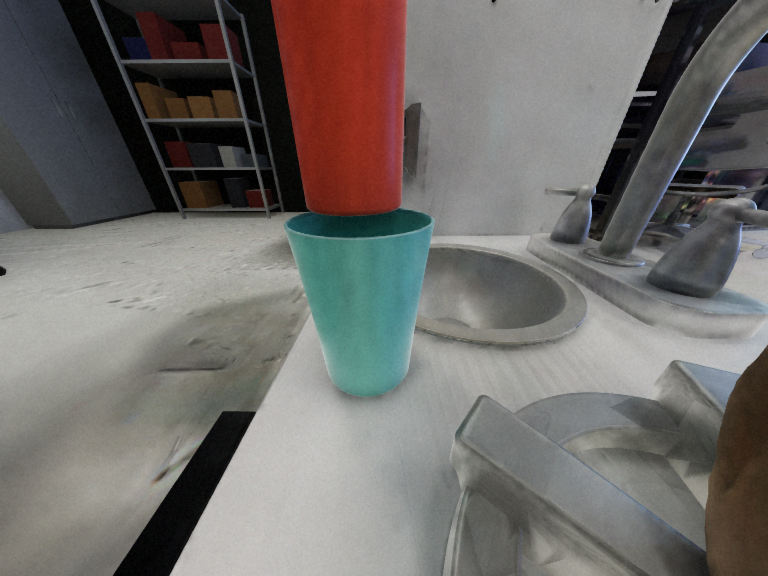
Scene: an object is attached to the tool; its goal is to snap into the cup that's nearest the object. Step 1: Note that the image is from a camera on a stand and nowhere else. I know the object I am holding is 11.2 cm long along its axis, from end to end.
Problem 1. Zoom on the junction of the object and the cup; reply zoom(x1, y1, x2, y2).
zoom(200, 0, 550, 350)
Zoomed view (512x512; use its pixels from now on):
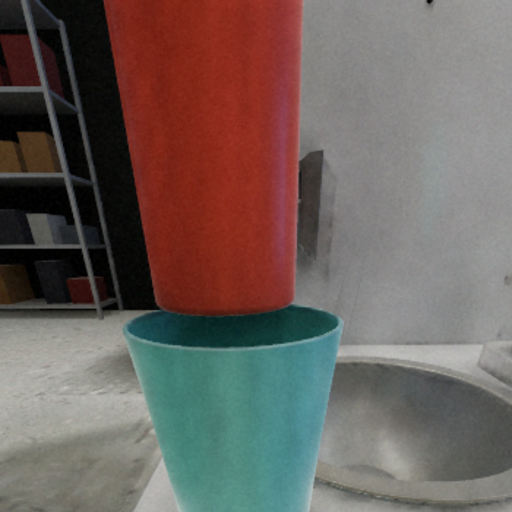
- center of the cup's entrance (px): (235, 318)
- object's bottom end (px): (227, 304)
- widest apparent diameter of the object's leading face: 137 px
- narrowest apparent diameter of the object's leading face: 23 px
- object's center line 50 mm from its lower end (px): (206, 13)
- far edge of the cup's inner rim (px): (233, 302)
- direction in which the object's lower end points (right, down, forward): [0.01, 0.88, 0.48]
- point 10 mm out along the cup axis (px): (233, 271)
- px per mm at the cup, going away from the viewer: 0.9
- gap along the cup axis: 1.7 mm
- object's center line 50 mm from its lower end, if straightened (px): (208, 13)
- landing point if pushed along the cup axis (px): (227, 311)
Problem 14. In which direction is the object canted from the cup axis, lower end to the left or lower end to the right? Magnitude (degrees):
0°
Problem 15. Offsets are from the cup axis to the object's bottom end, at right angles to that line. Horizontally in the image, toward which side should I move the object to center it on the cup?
The right.
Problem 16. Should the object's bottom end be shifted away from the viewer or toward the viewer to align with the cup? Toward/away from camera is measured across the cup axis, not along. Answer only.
toward
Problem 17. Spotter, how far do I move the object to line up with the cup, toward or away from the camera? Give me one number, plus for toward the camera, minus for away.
+9.8 mm
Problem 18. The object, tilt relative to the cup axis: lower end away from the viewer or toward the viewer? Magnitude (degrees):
0°
